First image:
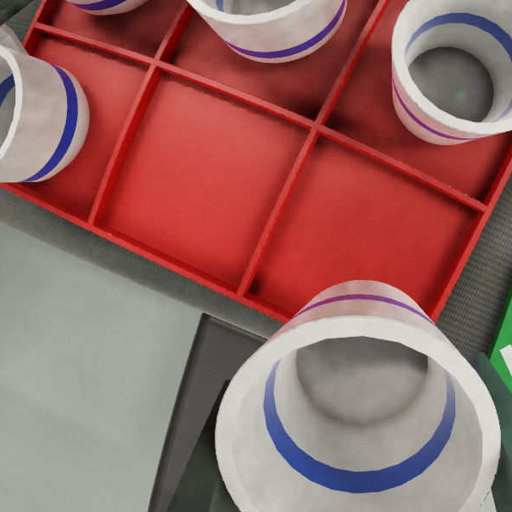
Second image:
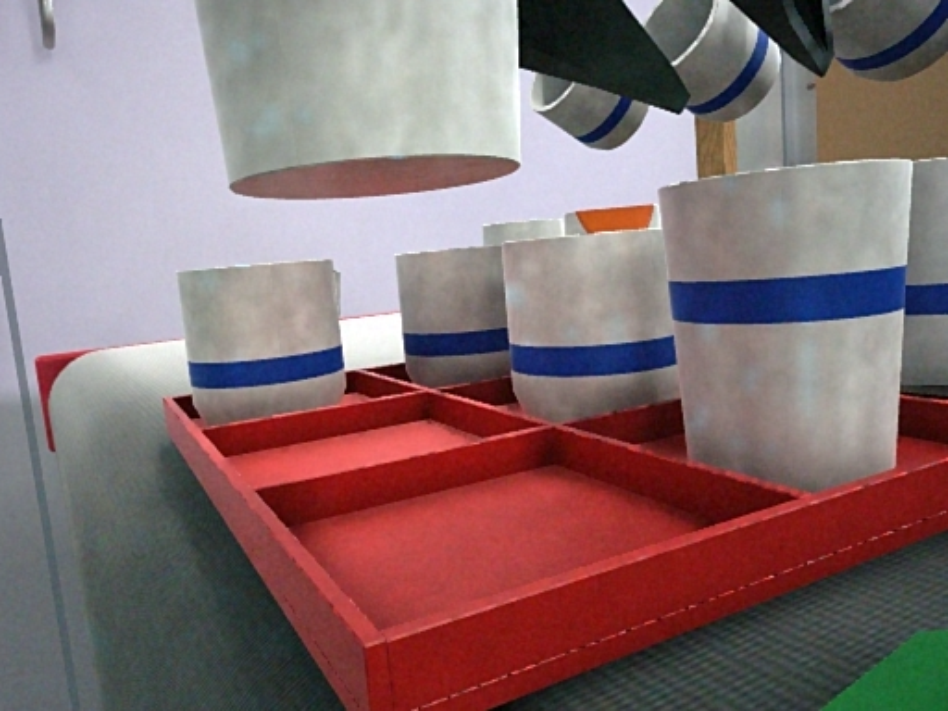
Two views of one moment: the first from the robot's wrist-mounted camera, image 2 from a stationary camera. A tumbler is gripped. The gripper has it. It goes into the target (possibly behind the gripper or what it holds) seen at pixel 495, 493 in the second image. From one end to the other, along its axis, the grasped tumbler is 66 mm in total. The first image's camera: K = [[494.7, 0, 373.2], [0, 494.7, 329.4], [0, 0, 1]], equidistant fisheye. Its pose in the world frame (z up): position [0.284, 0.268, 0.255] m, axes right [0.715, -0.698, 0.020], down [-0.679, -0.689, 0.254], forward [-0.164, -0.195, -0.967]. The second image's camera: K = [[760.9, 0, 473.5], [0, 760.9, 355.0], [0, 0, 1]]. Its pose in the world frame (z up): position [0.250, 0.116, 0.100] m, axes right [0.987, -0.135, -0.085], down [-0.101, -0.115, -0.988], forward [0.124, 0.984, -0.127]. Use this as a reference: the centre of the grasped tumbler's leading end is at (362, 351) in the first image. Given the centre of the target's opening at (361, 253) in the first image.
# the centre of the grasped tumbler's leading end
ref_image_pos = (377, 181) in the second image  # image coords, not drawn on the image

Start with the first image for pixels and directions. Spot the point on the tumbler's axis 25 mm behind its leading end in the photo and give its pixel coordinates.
(360, 380)
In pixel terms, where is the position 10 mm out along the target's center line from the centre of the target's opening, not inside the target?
(361, 255)
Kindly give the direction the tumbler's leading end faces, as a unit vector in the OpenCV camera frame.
[-0.01, -0.25, 0.97]
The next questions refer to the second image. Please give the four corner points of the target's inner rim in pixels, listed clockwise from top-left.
(251, 489), (552, 426), (801, 497), (377, 631)
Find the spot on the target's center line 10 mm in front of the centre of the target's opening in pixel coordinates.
(491, 441)
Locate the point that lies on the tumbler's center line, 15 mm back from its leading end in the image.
(367, 80)
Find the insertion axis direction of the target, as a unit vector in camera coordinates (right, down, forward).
[0.08, 0.99, 0.13]
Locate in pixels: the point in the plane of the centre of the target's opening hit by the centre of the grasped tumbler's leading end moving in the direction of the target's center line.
(413, 536)
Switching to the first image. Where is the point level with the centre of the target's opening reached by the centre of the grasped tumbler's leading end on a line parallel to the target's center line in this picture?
(362, 310)
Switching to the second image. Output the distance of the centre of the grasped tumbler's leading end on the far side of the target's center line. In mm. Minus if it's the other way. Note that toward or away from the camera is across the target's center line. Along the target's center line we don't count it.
-19
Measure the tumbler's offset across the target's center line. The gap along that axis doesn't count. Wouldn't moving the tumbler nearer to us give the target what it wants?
No
